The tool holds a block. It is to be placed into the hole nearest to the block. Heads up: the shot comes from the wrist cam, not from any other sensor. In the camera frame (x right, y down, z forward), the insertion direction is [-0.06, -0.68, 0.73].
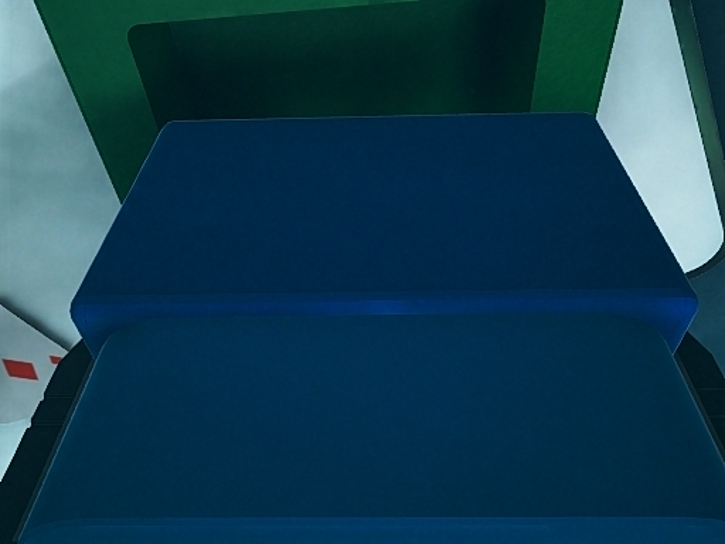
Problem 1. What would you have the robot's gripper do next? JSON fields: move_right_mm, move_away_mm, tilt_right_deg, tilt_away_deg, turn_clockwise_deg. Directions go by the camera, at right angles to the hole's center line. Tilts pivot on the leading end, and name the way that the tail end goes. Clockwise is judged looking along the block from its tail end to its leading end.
{"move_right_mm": -3.5, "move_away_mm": -7.0, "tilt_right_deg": 4, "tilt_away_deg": 0, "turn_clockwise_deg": -2}
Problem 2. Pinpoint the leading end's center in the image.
(378, 269)
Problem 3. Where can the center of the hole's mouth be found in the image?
(351, 184)
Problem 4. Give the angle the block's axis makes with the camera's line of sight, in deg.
43.2°
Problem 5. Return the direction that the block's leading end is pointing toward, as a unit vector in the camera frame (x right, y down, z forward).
[0.01, -0.69, 0.73]
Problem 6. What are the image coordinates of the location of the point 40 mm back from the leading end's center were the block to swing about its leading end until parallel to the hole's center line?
(403, 475)
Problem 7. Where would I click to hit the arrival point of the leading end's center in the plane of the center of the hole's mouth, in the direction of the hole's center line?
(371, 211)
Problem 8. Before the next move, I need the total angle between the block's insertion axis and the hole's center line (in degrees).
4.1°
